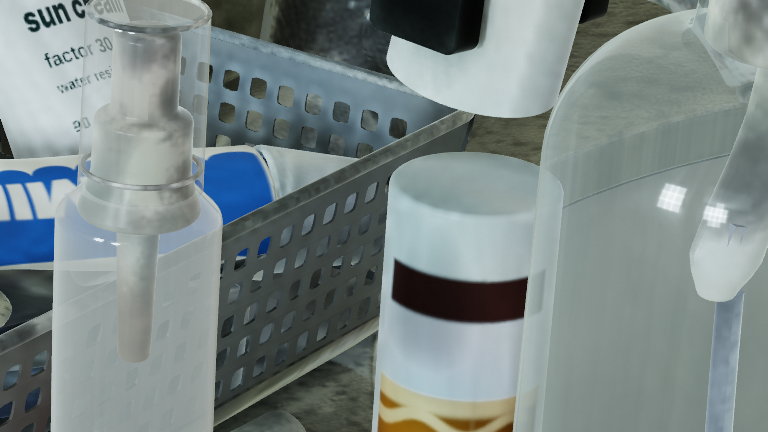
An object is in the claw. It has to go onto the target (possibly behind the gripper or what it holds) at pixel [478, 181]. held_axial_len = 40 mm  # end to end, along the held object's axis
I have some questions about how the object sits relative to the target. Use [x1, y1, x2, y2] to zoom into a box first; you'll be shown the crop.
[340, 0, 670, 330]
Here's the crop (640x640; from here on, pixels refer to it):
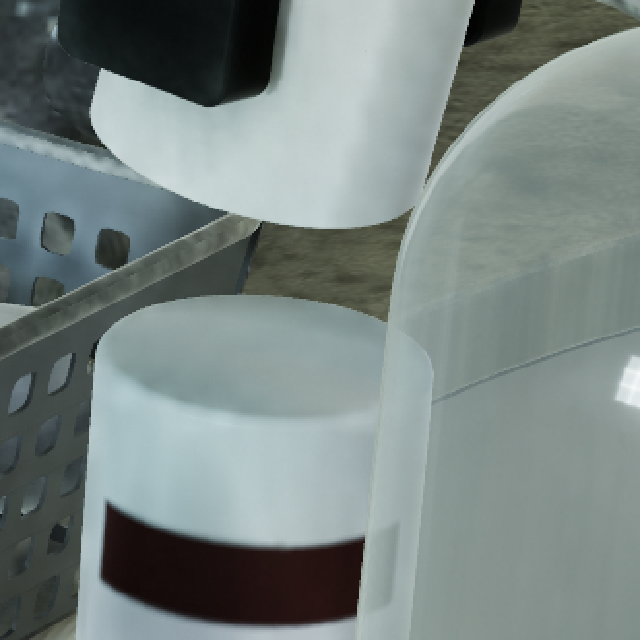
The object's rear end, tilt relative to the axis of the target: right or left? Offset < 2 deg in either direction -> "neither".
Right
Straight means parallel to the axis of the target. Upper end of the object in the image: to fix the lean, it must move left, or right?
left
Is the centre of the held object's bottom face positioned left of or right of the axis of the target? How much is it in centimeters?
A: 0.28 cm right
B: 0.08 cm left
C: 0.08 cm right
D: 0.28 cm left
D
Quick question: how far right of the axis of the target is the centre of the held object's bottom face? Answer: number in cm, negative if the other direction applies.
-0.28
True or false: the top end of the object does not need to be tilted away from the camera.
False
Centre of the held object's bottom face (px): [256, 150]
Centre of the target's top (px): [267, 352]
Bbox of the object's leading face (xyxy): [90, 74, 421, 229]
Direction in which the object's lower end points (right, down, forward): [-0.22, 0.88, 0.43]
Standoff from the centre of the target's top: 2.13 cm
